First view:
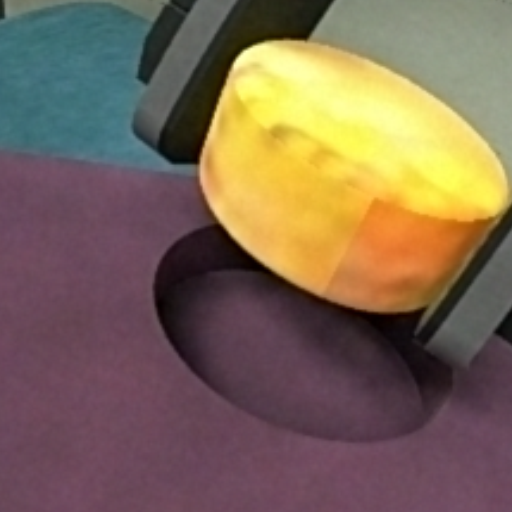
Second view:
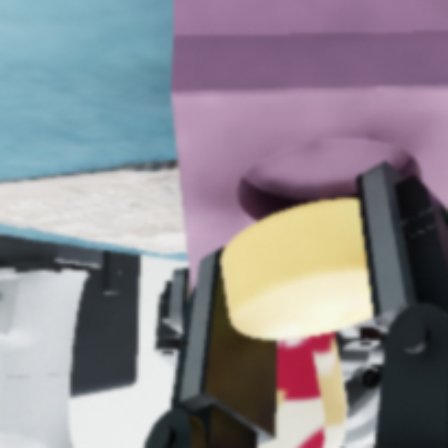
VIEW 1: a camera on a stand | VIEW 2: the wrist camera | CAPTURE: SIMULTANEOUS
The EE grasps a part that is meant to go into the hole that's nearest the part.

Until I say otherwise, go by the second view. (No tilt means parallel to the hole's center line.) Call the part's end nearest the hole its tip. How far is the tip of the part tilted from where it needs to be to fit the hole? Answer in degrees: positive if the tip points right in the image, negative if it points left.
-7.6°

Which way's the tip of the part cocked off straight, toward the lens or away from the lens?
Toward

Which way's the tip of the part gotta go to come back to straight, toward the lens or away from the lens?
Away

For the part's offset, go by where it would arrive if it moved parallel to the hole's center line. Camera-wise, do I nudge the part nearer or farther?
farther

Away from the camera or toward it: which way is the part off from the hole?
toward

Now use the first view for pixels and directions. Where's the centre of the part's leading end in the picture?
(332, 211)

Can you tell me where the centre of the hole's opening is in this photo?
(311, 313)

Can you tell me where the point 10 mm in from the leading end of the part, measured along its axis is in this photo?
(363, 153)

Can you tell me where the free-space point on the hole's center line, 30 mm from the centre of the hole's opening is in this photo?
(404, 118)

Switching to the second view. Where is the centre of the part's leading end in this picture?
(305, 236)

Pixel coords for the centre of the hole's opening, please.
(329, 190)

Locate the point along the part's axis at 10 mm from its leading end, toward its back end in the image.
(316, 279)

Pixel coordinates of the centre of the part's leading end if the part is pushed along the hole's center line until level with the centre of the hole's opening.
(300, 187)

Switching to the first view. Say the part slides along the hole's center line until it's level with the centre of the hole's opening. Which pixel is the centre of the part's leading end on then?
(301, 281)

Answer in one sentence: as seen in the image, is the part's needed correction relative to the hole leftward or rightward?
Its needed correction is rightward.

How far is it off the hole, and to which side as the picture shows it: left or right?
3.1 mm to the left
